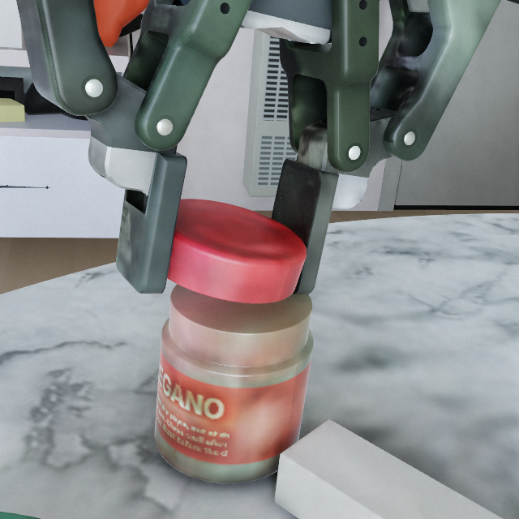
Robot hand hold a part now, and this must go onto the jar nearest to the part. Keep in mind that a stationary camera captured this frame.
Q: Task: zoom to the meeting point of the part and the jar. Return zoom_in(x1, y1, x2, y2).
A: zoom_in(100, 130, 400, 430)
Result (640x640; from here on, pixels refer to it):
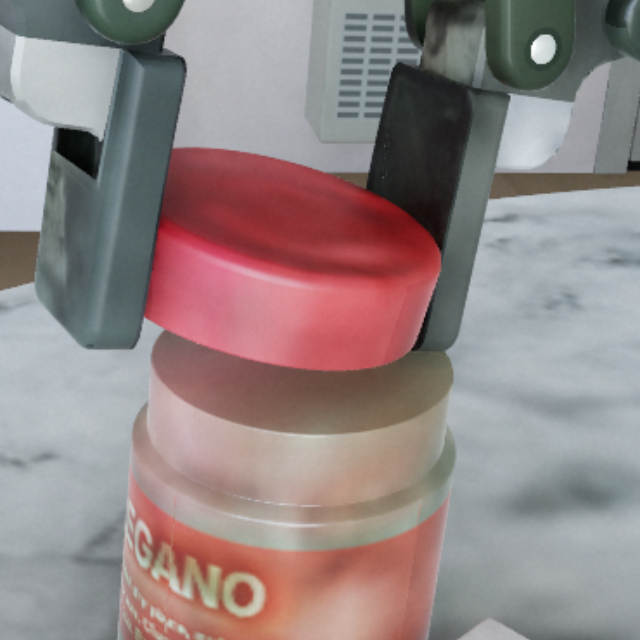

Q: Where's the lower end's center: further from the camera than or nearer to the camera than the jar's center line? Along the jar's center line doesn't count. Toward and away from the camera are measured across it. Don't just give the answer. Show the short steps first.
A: Lower end at [258, 291], jar at [303, 357]
Gap along the axis ≈ 9.0 mm
Pushed straight on, it lands at [254, 350]
Its miss has a component of 2.8 px further from the camera
Scale that way ≈ 3.35 px/mm
Offset = 2.8 / 3.35 = 0.8 mm
Final answer: further

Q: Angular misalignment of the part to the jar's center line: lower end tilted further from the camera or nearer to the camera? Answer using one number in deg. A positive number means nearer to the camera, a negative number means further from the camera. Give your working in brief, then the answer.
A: If it were straight, the part would be seen about 65° from end-on
It's seen about 67° from end-on
Its top leans 67 - 65 = 2° further from the camera, so its lower end points nearer to the camera
Final answer: 2

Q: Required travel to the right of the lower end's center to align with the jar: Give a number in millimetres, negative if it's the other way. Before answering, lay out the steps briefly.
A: Lower end at [258, 291], jar at [303, 357]
Gap along the axis ≈ 9.0 mm
Pushed straight on, it lands at [254, 350]
Its miss has a component of 49.4 px to the left
Scale that way ≈ 7.31 px/mm
Offset = 49.4 / 7.31 = 6.8 mm
Final answer: 6.8

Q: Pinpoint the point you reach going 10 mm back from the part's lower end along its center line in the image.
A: [276, 224]

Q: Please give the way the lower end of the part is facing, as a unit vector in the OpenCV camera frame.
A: [-0.27, 0.89, 0.37]

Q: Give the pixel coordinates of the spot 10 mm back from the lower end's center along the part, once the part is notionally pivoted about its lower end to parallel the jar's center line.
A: [262, 222]

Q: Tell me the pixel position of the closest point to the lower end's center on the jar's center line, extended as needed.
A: [308, 297]
